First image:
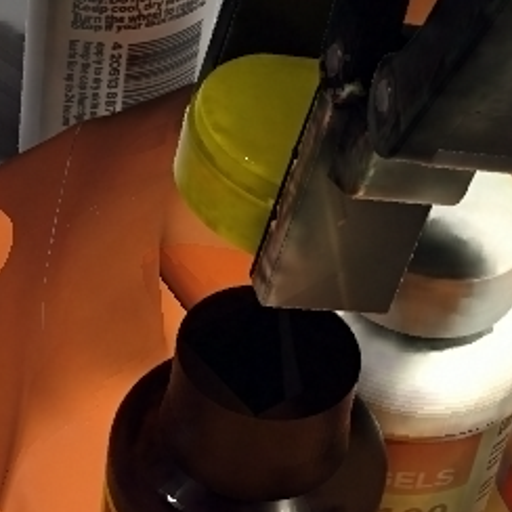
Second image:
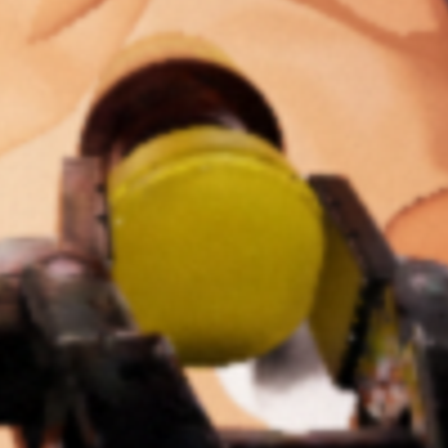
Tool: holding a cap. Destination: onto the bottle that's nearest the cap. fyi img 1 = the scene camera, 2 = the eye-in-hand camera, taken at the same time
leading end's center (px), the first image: (296, 194)
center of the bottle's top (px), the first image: (269, 350)
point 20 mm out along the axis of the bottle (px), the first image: (285, 266)
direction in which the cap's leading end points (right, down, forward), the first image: [-0.30, 0.76, 0.57]
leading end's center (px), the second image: (201, 234)
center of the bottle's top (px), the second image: (187, 188)
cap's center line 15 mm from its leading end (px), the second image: (213, 275)
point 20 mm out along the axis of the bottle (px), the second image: (192, 213)
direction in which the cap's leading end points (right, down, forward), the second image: [0.01, -0.26, 0.97]
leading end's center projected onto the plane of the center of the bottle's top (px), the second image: (191, 188)
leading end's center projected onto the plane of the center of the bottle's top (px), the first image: (267, 347)
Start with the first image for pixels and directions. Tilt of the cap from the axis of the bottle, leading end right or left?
left
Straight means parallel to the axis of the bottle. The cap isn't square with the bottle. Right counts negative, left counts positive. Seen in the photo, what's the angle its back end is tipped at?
-7°
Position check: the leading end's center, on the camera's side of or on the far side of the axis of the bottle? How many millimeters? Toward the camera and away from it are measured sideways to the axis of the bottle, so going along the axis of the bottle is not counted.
far side, 1 mm
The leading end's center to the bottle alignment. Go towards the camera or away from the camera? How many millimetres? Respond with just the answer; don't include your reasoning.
towards, 1 mm
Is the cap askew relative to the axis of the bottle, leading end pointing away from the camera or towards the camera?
towards
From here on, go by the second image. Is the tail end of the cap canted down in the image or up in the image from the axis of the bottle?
down
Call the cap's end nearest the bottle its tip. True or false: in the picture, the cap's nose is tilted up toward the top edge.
True
